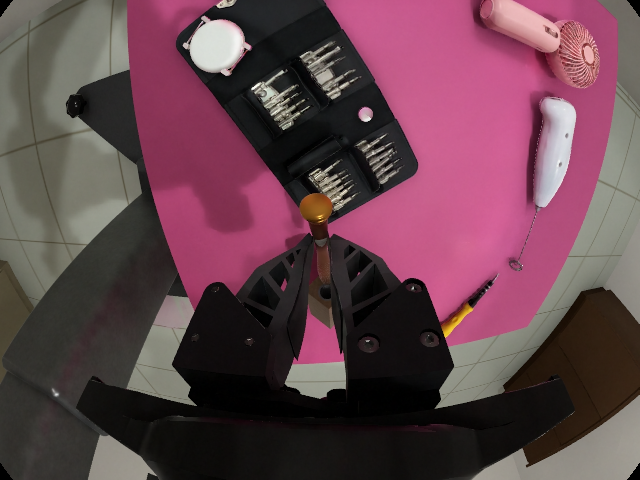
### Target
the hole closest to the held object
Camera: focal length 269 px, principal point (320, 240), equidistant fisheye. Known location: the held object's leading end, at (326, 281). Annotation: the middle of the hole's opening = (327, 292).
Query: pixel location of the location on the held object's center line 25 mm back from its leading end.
(324, 268)
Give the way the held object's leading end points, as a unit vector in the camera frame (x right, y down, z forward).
[0.07, 0.46, 0.88]
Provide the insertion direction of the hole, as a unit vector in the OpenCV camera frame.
[0.05, 0.55, 0.83]
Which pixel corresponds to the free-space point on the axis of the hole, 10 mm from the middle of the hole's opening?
(327, 286)
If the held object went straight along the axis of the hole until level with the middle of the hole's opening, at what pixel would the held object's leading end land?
(327, 286)
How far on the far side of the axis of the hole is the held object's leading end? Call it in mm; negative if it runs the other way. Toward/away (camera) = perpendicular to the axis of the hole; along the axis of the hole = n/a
+4.7
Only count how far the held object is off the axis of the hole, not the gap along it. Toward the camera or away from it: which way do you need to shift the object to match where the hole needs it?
Toward
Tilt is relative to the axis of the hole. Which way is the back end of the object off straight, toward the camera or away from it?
Toward the camera, by 5.5°.
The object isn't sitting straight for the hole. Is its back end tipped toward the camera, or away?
Toward
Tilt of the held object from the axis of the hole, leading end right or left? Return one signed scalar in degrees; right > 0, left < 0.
+1.4
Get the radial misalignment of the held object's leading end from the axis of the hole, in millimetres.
4.7
